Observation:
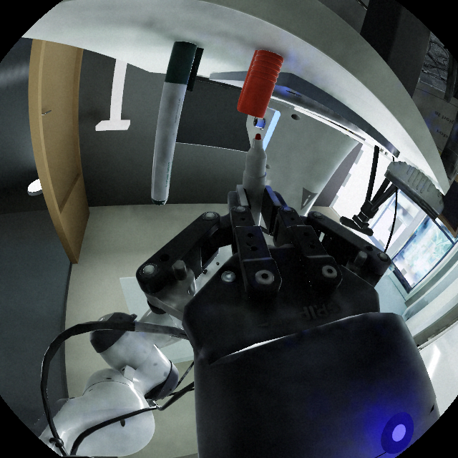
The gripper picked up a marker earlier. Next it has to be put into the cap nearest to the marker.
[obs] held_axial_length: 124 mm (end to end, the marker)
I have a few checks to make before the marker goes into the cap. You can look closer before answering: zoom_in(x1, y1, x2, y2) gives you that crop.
zoom_in(210, 70, 310, 170)
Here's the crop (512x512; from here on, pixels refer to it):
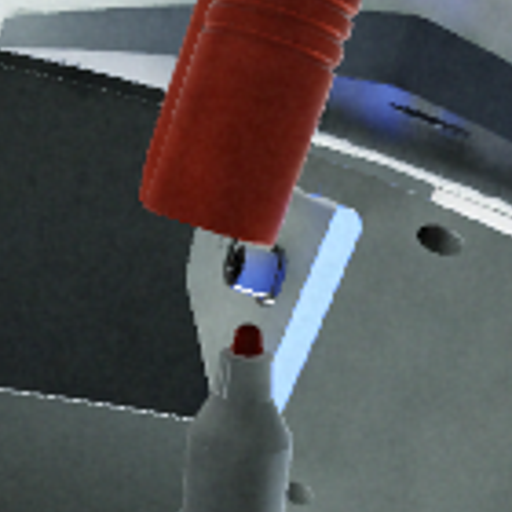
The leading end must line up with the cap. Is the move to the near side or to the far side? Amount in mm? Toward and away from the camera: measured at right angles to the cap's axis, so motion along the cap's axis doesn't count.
Hard to tell from this view: somewhere between 17.0 mm to the near side and 4.0 mm to the far side. I'd look again from closer, or from another side.
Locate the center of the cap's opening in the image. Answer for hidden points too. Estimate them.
[208, 224]
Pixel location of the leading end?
[249, 324]
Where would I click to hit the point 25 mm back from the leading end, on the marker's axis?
[234, 492]
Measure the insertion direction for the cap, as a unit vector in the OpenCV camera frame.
[0.25, -0.73, -0.63]
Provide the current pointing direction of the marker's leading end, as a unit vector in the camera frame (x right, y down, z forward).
[0.01, -0.72, -0.69]
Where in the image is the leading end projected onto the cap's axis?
[182, 309]
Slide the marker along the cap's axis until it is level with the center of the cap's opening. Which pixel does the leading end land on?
[276, 242]
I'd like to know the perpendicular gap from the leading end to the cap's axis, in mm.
9.7 mm
